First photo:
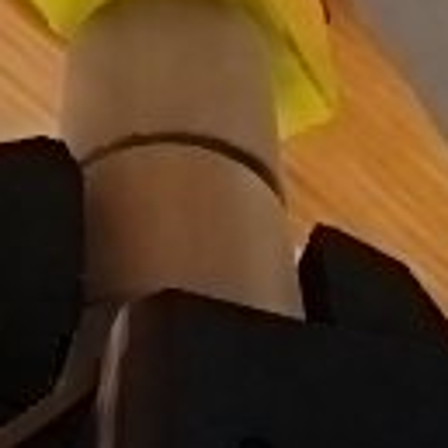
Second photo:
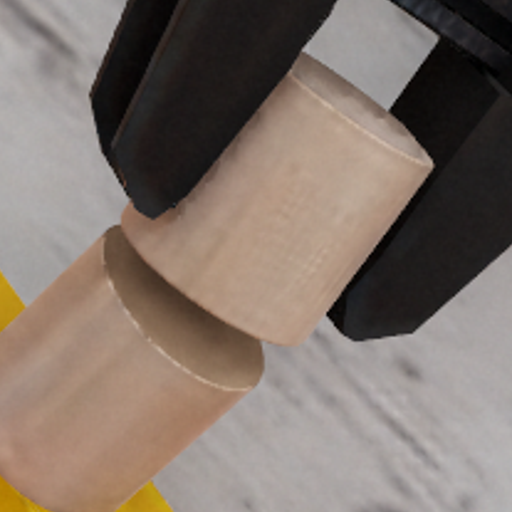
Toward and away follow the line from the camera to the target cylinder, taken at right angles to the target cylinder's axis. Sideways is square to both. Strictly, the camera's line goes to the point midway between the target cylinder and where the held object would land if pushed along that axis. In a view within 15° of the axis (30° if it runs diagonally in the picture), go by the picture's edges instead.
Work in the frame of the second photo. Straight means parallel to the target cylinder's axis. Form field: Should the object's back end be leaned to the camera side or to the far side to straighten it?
The back end should be leaned 10° to the camera side.
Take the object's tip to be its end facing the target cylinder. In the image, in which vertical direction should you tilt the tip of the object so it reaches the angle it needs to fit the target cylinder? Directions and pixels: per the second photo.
Up
